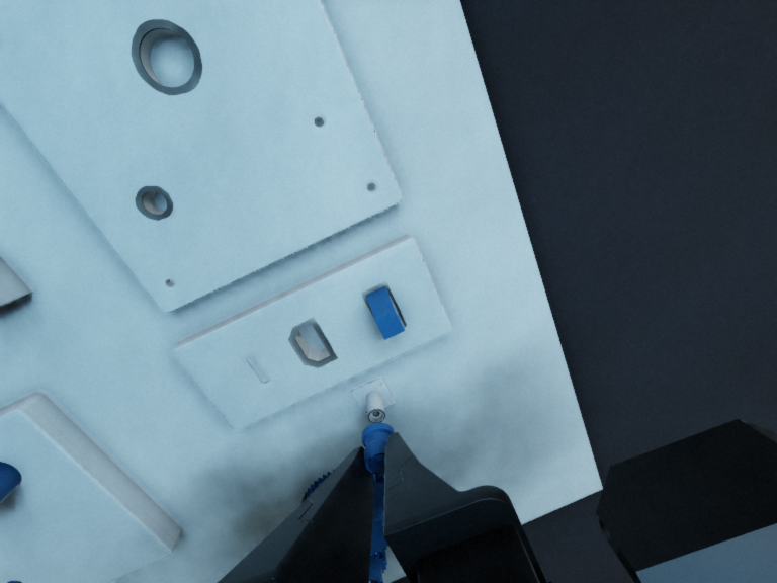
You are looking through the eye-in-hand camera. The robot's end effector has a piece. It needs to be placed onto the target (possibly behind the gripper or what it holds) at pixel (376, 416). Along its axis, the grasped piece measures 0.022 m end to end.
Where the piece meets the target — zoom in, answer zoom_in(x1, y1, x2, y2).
zoom_in(340, 390, 450, 500)
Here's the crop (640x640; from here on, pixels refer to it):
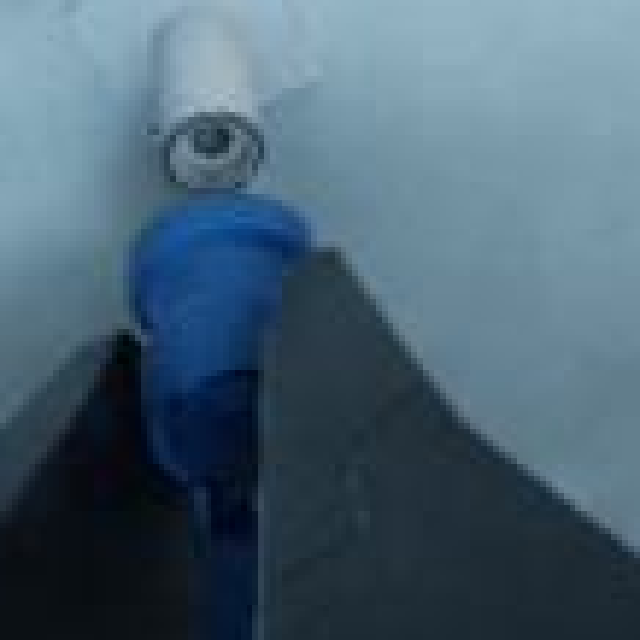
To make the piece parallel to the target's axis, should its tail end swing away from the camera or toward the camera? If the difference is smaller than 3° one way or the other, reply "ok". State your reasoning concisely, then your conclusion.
Leading end at [220, 255]
20 mm back along its center line: [248, 492]
If it were straight, that would be at [249, 463]
The difference has a component of 29.8 px away from the camera
At about 11.13 px/mm, that's 29.8 / 11.13 = 2.7 mm
Its tail end leans asin(2.7 / 20) = 8° that way, so its leading end points toward the camera
=> toward
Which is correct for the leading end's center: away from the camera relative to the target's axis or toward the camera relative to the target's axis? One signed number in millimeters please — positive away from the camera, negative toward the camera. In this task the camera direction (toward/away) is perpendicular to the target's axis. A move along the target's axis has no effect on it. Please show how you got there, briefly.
Leading end at [220, 255], target at [213, 157]
Gap along the axis ≈ 11.9 mm
Pushed straight on, it lands at [205, 153]
Its miss has a component of 4.8 px toward the camera
Scale that way ≈ 9.91 px/mm
Offset = 4.8 / 9.91 = 0.5 mm
=> -0.5
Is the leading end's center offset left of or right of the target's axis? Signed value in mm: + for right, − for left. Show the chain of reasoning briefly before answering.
Leading end at [220, 255], target at [213, 157]
Gap along the axis ≈ 11.9 mm
Pushed straight on, it lands at [205, 153]
Its miss has a component of 7.8 px left
Scale that way ≈ 12.2 px/mm
Offset = 7.8 / 12.2 = 0.6 mm
=> -0.6
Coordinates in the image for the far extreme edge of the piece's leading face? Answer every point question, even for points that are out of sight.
[229, 320]
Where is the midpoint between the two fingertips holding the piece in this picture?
[246, 324]
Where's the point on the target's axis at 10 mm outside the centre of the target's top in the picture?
[226, 242]
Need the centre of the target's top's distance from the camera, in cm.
18.3 cm
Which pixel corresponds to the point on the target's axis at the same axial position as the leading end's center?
[229, 259]
